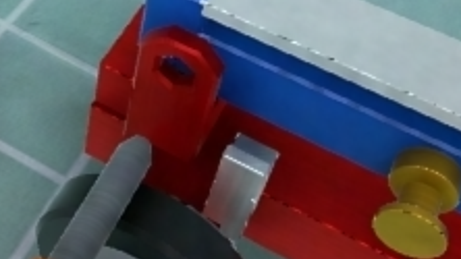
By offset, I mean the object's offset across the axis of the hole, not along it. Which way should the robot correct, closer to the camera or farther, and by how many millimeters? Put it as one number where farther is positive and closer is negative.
-10 mm
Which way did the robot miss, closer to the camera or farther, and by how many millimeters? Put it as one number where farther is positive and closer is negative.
+10 mm
